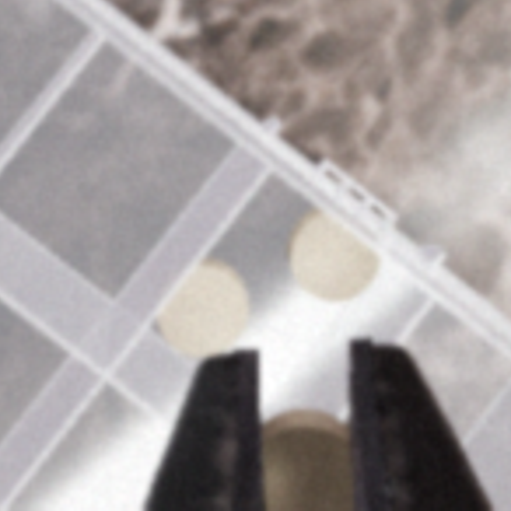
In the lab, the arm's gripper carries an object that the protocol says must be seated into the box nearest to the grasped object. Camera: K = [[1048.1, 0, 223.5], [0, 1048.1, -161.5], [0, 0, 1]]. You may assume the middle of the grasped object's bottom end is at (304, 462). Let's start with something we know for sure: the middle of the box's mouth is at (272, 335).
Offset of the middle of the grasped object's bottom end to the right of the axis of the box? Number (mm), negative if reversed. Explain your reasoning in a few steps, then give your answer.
Leading end at (304, 462), box at (272, 335)
Gap along the axis ≈ 25.2 mm
Pushed straight in, it lands at (275, 335)
Its miss has a component of 3.9 px right
Scale that way ≈ 8.55 px/mm
Offset = 3.9 / 8.55 = 0.5 mm
Final answer: 0.5
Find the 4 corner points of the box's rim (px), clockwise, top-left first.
(271, 170), (430, 296), (272, 501), (110, 376)
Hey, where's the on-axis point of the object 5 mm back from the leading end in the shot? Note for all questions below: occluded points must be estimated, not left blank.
(306, 497)
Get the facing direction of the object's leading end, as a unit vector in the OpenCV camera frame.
[0.05, -0.04, 1.00]
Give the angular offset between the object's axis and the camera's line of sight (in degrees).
33
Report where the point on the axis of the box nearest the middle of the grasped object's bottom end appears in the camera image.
(300, 462)
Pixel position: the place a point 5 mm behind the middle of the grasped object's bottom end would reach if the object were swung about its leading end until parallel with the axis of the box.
(312, 495)
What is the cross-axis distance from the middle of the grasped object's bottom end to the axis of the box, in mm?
0.5
